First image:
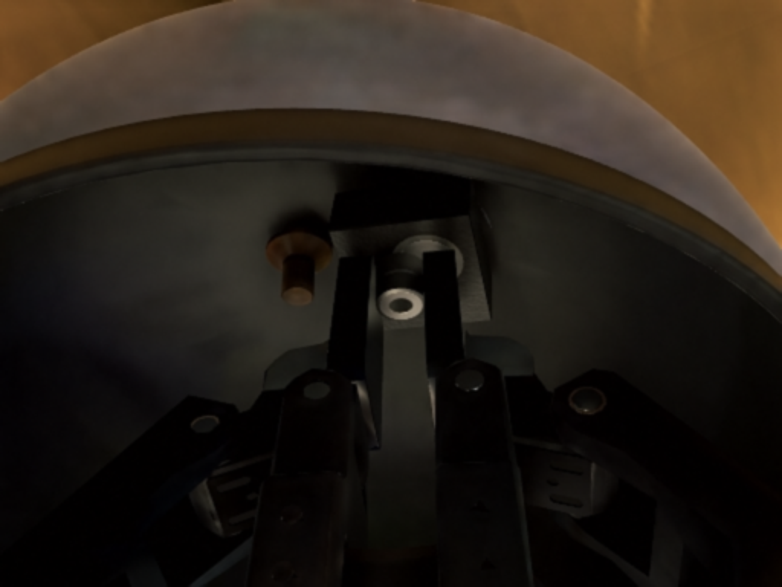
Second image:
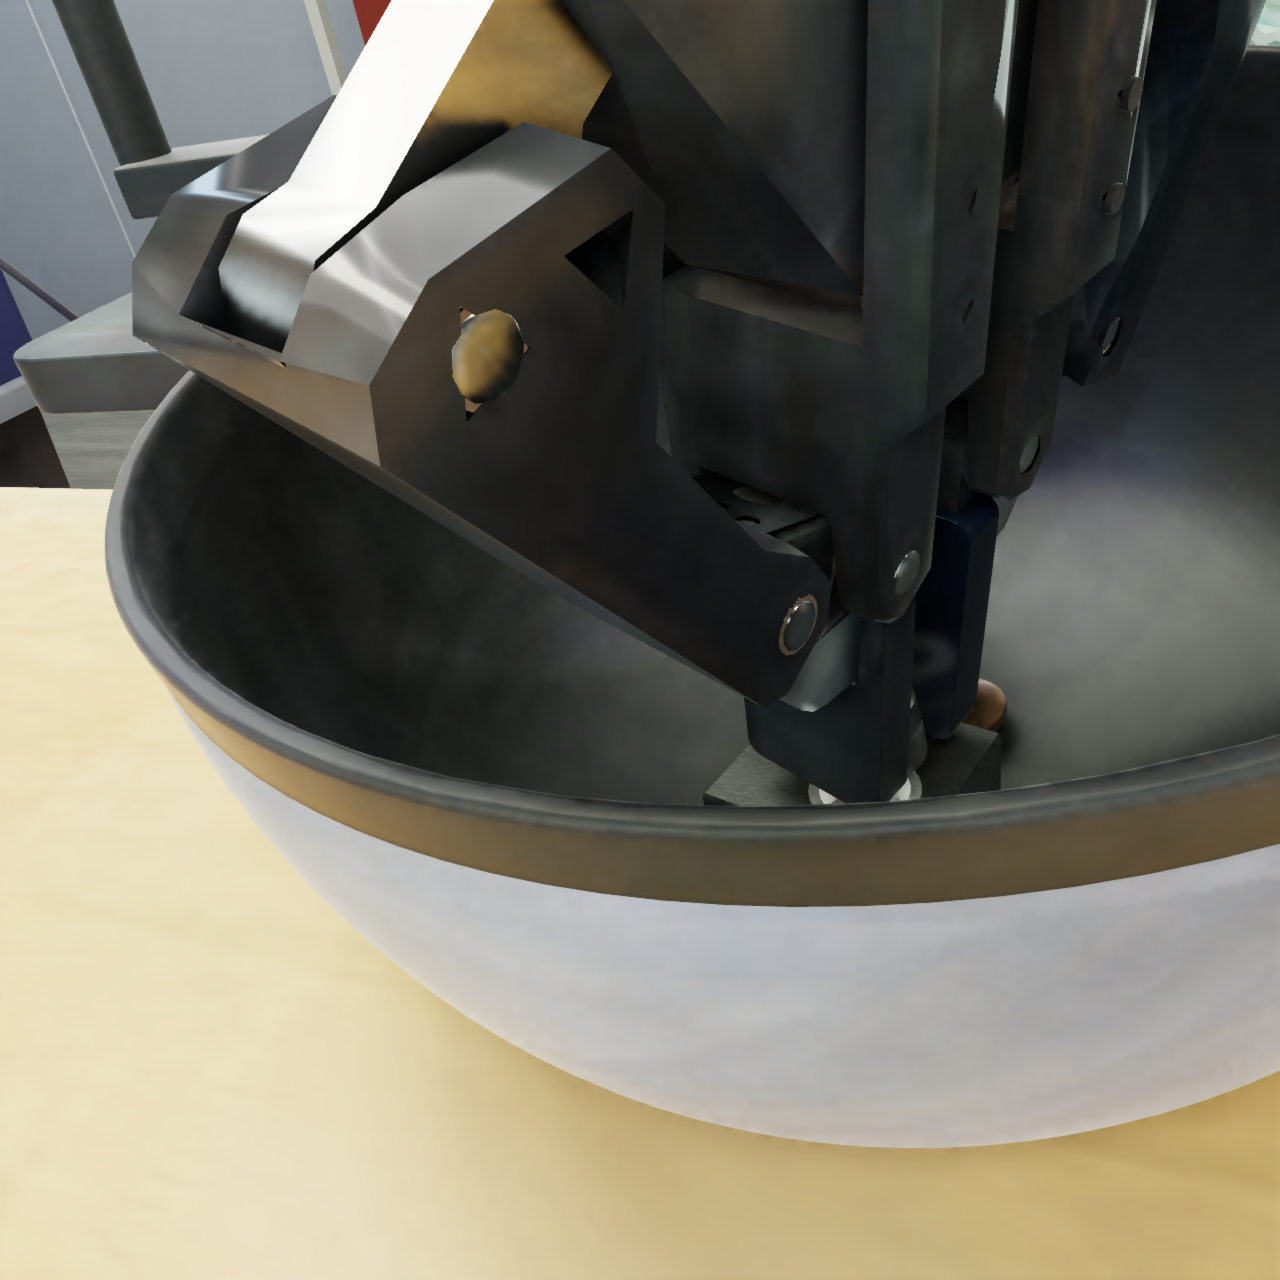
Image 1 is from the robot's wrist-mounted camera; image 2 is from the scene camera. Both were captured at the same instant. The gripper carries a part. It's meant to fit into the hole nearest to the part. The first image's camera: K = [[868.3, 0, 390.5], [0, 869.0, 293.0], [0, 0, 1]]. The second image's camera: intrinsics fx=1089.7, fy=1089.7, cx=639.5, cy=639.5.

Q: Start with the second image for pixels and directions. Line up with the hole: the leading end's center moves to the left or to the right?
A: Left

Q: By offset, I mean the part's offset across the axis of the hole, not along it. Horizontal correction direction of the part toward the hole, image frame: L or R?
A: L

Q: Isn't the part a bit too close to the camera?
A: No

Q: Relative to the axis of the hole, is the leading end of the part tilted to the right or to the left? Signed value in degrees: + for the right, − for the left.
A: 6

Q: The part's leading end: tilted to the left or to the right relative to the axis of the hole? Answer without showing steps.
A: Right

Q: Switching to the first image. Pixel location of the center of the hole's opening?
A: (427, 262)

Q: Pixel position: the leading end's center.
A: (400, 269)

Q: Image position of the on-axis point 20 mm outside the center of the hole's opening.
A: (421, 330)

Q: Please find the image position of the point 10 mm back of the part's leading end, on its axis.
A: (401, 305)

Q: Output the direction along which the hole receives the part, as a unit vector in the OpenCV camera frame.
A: [0.08, -0.70, 0.71]

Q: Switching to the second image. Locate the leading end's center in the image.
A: (887, 754)

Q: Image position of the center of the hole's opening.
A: (864, 788)

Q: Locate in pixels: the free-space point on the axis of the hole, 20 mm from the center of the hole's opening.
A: (855, 673)

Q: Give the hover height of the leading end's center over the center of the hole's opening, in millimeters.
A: 2.4

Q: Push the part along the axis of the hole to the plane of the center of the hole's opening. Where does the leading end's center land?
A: (888, 767)

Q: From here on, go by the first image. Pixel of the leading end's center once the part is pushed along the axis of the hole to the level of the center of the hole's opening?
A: (401, 261)

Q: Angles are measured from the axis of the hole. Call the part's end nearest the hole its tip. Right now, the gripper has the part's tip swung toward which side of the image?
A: Left

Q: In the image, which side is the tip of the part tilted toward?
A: Left
